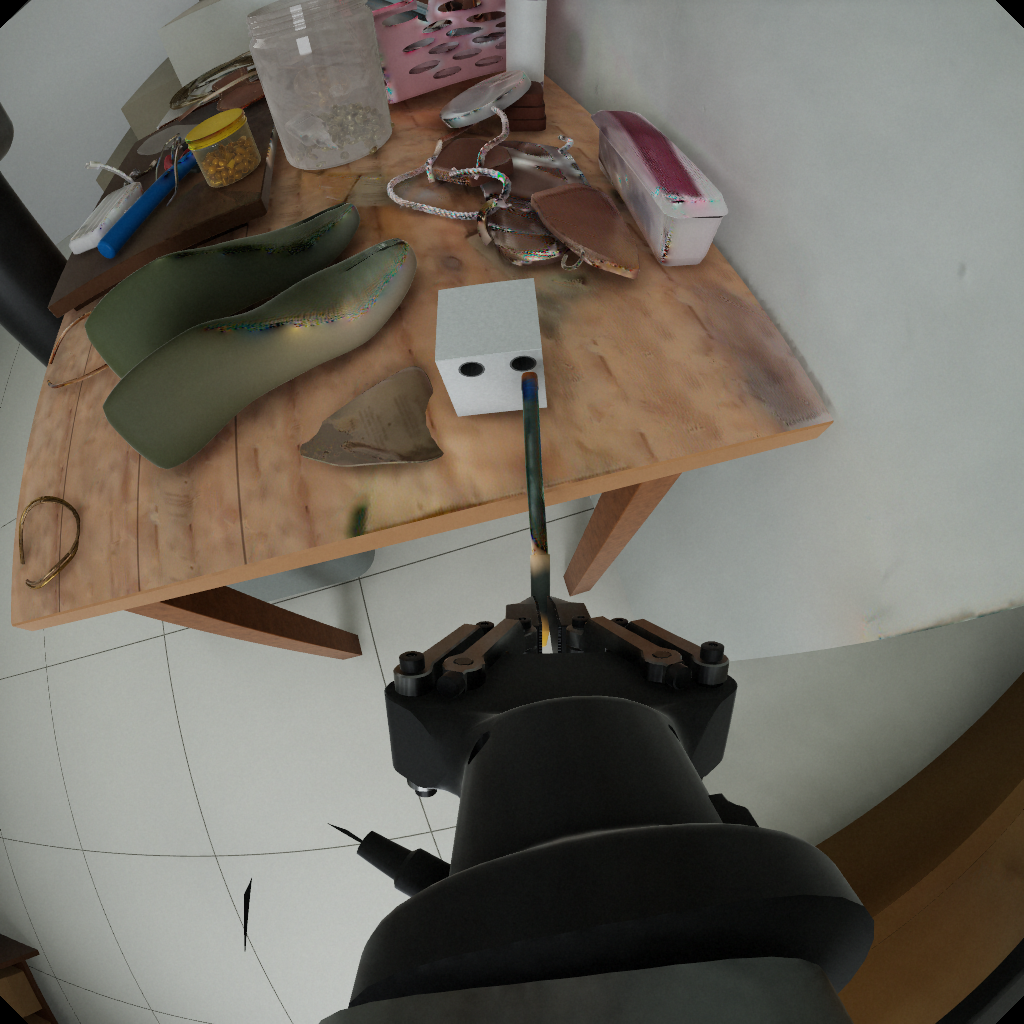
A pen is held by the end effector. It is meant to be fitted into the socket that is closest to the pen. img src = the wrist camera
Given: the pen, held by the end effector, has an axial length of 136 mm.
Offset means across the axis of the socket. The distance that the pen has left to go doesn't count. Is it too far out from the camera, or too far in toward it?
Too far in toward the camera, 1.7 mm.
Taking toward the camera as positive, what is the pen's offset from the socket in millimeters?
1.7 mm
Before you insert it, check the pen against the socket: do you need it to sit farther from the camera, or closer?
Farther
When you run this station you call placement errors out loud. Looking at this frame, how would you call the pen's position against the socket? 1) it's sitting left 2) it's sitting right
2
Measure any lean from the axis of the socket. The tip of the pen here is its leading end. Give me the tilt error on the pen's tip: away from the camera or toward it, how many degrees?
Toward the camera, 15.1°
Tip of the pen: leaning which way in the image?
Right
